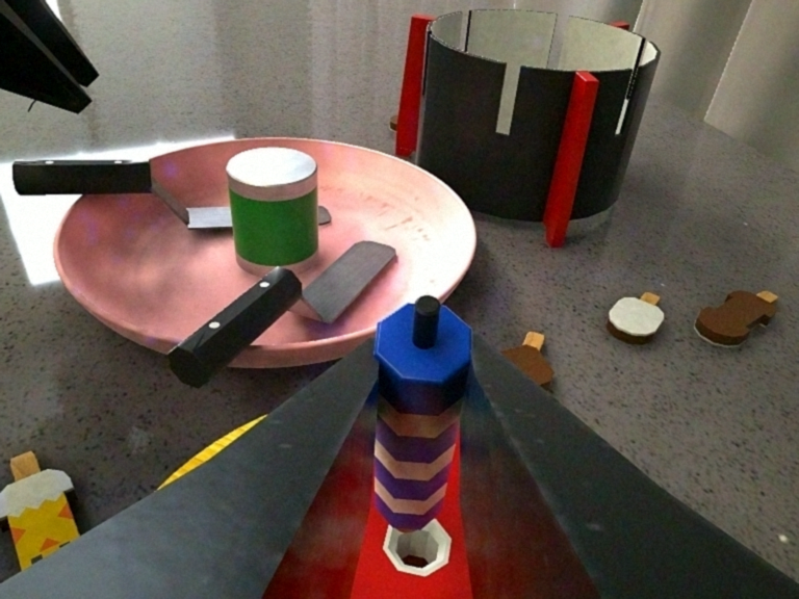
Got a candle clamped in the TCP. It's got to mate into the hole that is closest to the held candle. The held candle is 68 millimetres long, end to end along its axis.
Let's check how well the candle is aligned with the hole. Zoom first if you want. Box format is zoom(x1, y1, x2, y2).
zoom(250, 299, 550, 599)
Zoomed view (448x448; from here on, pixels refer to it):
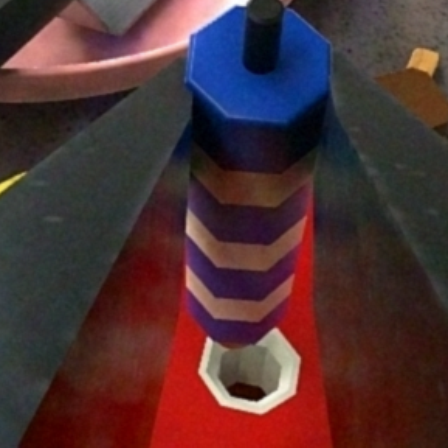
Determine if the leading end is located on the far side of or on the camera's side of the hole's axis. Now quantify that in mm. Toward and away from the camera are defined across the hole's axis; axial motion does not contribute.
camera's side, 4 mm
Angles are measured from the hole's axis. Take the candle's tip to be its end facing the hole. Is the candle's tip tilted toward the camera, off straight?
No.
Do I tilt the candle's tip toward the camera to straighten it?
Yes.
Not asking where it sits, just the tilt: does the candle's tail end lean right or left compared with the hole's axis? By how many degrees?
0°
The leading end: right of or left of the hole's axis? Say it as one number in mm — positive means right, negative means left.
-3
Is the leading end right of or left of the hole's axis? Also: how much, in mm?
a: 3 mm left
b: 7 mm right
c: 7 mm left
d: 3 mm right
a
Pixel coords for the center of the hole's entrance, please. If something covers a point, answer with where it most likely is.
(250, 365)
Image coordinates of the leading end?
(233, 328)
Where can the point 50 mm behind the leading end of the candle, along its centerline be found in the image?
(253, 129)
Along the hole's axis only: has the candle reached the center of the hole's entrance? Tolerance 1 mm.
no
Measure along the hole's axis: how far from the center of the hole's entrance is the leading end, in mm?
14 mm
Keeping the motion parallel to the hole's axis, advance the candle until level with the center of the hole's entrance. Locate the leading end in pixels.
(226, 388)
